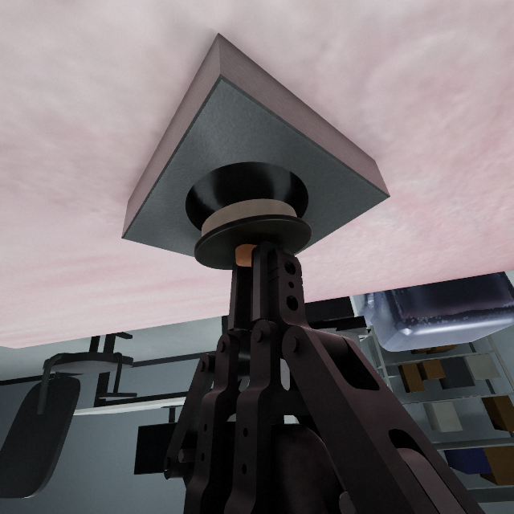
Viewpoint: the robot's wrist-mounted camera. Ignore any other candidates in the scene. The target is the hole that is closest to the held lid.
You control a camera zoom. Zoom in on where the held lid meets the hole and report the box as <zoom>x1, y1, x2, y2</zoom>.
<zoom>150, 30, 410, 290</zoom>
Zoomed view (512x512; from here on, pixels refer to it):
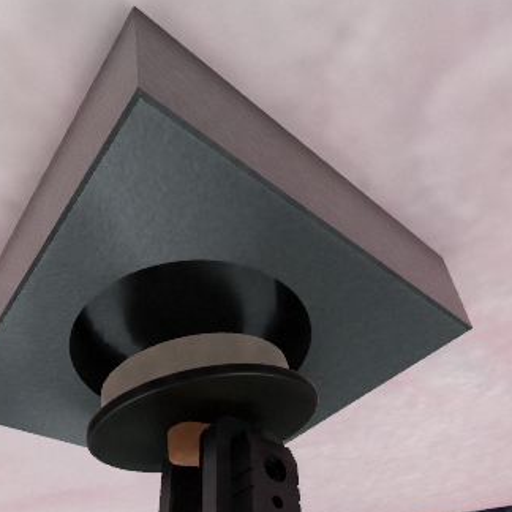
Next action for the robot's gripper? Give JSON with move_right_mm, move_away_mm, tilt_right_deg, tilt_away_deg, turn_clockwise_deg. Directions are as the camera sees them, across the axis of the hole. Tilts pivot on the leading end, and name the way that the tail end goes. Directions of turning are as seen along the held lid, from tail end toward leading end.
{"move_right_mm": 0.1, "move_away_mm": -7.0, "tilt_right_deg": -6, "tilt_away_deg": -9, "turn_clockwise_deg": 0}
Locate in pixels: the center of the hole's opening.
x=192, y=354
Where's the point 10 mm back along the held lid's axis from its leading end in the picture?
x=201, y=419
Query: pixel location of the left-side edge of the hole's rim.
x=73, y=365
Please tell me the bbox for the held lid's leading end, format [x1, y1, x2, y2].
[100, 331, 286, 424]
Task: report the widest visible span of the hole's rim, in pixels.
242 px
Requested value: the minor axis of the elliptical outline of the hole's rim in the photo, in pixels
157 px
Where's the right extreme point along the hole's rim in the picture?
x=310, y=343
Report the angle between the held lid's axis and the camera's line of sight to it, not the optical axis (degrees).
63°
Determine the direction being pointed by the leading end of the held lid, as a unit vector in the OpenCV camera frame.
[-0.19, -0.92, 0.35]
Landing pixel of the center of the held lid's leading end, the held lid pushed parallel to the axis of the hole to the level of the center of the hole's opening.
x=193, y=371
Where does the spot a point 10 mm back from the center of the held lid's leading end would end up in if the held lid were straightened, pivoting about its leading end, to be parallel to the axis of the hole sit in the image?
x=197, y=417
